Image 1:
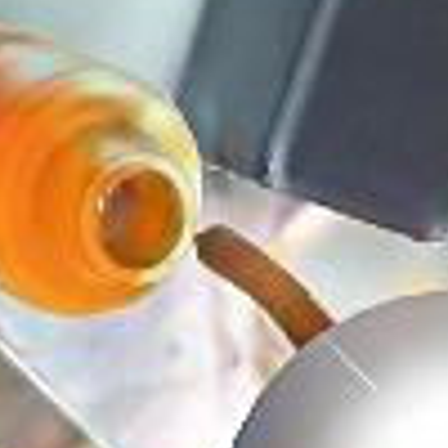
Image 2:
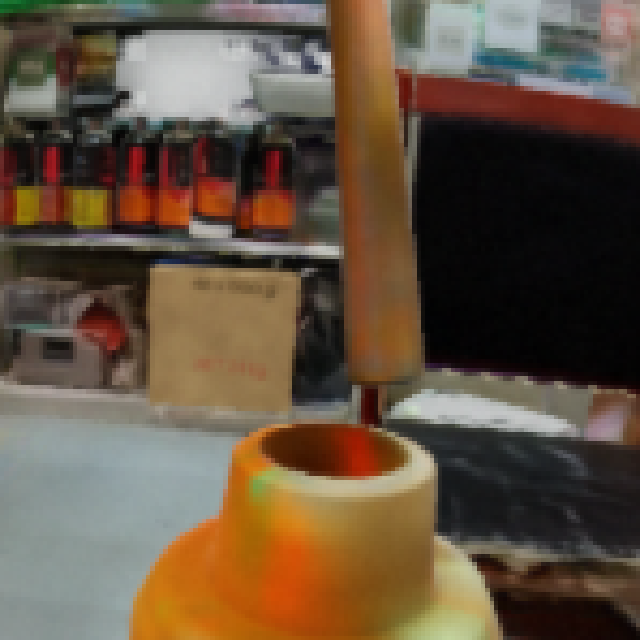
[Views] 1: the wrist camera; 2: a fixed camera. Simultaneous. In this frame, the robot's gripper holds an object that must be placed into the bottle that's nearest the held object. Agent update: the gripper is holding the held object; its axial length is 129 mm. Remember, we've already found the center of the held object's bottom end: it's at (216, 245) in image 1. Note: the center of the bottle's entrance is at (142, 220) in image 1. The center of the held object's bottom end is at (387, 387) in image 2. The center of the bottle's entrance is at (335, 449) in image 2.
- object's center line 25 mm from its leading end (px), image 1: (256, 288)
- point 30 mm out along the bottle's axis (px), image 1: (237, 265)
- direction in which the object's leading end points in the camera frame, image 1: [-0.20, -0.36, 0.91]
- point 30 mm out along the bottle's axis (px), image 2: (361, 142)
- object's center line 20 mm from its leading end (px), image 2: (361, 160)
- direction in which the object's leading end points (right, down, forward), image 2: [0.12, 0.97, 0.19]
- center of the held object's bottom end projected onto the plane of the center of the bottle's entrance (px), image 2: (376, 483)
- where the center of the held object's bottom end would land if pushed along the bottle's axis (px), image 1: (188, 233)
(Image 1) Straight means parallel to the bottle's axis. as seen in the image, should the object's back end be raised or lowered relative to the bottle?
it should be raised.
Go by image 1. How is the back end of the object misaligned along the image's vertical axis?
Tilted down
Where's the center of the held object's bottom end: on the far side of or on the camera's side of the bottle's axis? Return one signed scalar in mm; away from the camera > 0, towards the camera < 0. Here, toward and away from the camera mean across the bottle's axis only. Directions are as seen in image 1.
8.3
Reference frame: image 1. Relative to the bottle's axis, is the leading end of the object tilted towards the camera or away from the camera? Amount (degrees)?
14° away
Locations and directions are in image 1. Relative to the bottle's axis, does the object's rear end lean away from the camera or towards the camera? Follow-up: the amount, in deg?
14° towards
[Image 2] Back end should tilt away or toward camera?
toward
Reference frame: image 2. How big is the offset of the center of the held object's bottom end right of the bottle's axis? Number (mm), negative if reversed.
4.3
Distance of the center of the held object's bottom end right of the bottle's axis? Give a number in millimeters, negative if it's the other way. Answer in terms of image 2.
4.3
